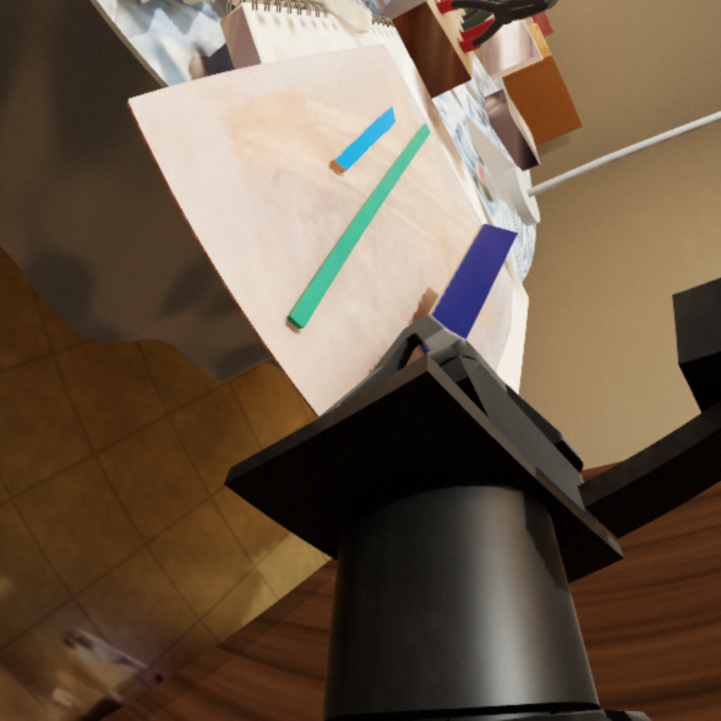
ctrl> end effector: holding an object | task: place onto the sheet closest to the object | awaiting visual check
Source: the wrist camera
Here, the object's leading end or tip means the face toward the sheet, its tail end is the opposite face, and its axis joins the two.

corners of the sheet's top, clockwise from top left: (109, 103), (390, 42), (516, 289), (470, 577)

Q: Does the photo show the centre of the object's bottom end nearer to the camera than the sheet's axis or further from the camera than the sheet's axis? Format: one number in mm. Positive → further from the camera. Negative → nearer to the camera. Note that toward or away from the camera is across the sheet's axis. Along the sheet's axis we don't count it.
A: -25

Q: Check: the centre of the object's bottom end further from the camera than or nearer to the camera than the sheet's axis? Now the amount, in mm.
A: 25 mm nearer
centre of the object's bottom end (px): (470, 280)

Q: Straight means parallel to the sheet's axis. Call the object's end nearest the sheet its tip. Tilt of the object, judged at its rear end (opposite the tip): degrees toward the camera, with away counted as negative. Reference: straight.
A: 19°

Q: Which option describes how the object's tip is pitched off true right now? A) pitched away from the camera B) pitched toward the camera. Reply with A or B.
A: A

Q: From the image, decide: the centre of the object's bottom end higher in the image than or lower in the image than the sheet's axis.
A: lower

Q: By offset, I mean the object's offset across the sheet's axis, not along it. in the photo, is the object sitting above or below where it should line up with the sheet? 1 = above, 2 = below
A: 2
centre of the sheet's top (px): (415, 244)
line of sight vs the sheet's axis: 65°
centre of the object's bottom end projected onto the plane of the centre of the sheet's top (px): (414, 299)
